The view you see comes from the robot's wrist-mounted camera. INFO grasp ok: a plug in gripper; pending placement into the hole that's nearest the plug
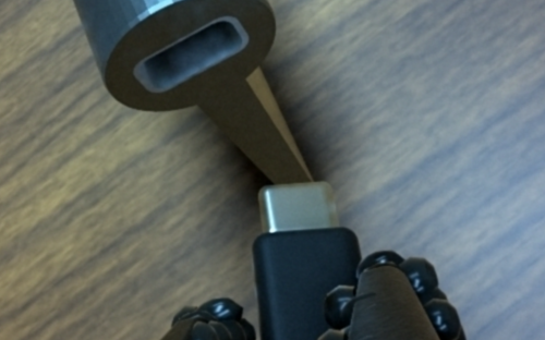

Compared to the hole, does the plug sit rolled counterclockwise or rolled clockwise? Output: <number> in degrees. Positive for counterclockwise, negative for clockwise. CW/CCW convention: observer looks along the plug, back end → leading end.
-21
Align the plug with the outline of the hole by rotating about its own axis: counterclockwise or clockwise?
Counterclockwise
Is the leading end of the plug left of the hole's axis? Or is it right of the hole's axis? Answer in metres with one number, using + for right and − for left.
0.0046
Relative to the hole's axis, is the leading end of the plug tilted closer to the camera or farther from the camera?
Farther
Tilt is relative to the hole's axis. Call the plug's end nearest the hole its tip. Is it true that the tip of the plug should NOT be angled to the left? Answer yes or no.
no
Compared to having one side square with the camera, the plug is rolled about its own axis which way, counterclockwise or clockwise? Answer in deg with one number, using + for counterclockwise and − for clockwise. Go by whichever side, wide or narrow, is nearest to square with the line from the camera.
-7
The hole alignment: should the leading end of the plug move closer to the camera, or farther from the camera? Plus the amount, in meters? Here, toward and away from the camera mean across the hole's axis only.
Closer, 0.0058 m
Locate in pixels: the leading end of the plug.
(294, 186)
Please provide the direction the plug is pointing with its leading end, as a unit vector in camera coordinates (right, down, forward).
[-0.05, -0.74, 0.67]
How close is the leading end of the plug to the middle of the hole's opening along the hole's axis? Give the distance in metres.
0.0178 m
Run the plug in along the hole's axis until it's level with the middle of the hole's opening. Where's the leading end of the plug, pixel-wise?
(238, 64)
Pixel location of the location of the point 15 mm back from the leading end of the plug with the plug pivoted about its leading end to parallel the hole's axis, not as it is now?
(348, 304)
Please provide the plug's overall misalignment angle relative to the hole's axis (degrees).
19°
